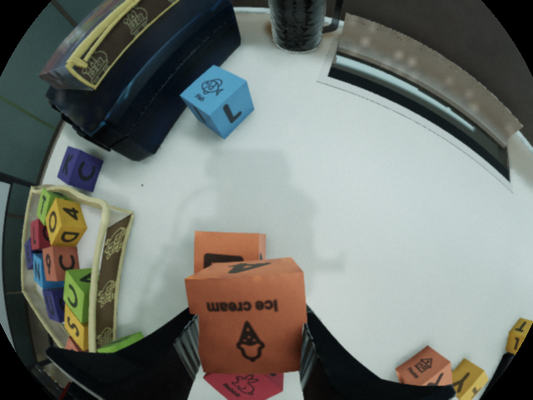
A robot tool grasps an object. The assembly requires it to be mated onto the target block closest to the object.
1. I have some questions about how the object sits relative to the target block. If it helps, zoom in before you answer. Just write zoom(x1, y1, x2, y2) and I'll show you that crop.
zoom(150, 170, 350, 370)
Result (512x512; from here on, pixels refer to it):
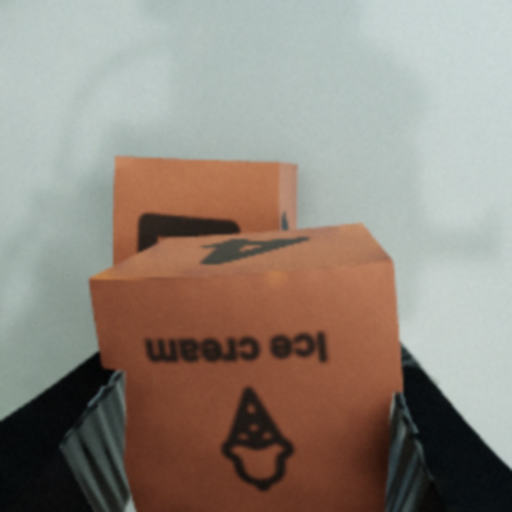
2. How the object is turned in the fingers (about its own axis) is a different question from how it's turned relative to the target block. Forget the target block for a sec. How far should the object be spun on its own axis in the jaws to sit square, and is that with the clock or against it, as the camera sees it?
8 degrees with the clock
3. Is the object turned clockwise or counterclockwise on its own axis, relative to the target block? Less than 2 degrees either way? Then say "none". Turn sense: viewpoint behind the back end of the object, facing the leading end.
Counterclockwise
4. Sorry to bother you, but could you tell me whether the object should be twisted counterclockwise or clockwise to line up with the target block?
Clockwise
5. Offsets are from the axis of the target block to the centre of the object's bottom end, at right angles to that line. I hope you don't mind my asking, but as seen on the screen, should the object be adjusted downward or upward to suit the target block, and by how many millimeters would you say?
Upward, 18 mm
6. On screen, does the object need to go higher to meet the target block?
Yes
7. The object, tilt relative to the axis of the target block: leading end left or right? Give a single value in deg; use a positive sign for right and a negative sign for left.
-4
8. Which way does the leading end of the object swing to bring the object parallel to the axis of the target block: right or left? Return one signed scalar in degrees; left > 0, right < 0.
-4
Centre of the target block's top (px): (191, 245)
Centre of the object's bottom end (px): (273, 325)
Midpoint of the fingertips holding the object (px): (266, 343)
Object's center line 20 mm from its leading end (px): (266, 353)
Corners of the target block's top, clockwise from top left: (113, 155), (279, 159), (278, 335), (113, 318)
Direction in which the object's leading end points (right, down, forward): [0.02, 0.16, 0.99]
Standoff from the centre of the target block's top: 13 mm
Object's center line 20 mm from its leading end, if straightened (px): (259, 351)
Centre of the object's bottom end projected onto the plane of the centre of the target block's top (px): (280, 312)
